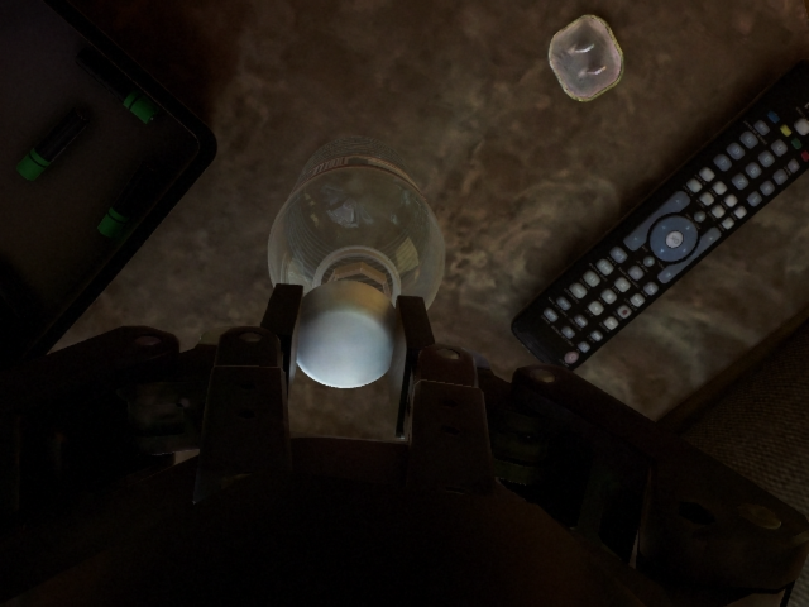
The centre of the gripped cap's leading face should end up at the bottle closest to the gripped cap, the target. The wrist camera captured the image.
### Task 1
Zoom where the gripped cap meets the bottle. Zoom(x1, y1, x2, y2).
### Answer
zoom(260, 190, 470, 400)
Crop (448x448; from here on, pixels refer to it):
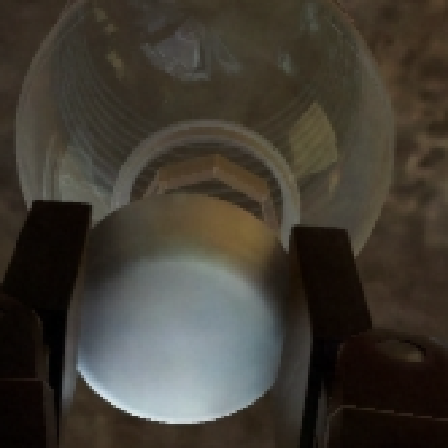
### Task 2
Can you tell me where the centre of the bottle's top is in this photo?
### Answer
x=206, y=242
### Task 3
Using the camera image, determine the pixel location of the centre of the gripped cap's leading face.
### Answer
x=182, y=287
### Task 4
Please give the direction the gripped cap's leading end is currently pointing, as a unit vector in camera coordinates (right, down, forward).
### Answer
[-0.03, -0.54, 0.84]
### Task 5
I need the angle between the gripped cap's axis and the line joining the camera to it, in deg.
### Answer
35°
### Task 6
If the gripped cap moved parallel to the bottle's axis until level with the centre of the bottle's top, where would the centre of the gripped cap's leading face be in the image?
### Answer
x=186, y=210
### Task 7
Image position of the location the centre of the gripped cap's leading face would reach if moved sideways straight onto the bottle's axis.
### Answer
x=206, y=323
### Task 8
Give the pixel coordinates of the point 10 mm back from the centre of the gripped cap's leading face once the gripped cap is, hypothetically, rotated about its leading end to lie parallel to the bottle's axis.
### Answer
x=181, y=317
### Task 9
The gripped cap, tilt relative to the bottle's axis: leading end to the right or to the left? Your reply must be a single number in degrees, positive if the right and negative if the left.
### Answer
1
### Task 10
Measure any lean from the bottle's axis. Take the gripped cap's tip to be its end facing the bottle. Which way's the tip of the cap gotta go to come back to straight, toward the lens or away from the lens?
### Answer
Away
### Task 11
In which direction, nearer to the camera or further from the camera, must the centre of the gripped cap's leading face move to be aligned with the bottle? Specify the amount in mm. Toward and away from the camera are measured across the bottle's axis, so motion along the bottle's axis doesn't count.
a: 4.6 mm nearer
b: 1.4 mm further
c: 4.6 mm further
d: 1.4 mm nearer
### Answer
c
